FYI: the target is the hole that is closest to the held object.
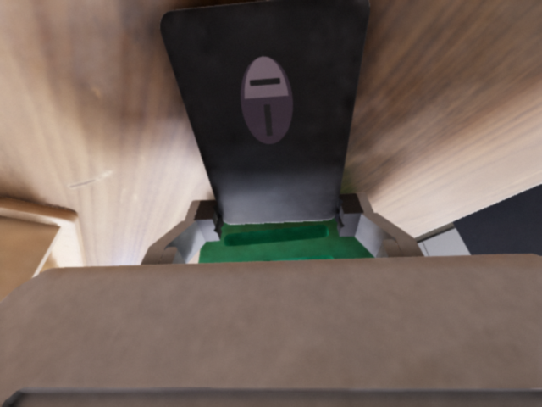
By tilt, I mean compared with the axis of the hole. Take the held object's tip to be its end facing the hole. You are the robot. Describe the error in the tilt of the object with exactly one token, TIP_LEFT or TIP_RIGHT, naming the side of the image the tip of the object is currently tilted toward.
TIP_LEFT

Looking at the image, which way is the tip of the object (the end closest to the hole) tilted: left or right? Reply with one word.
left

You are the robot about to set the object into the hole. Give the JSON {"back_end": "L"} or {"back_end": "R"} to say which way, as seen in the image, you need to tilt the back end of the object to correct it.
{"back_end": "L"}

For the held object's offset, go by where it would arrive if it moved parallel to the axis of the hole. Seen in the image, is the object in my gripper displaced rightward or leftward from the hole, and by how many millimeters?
Rightward, 4.7 mm

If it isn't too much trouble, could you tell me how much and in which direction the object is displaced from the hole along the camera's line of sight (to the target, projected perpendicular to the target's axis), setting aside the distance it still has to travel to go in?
3.1 mm toward the camera

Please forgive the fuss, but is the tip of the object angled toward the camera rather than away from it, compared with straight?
Yes
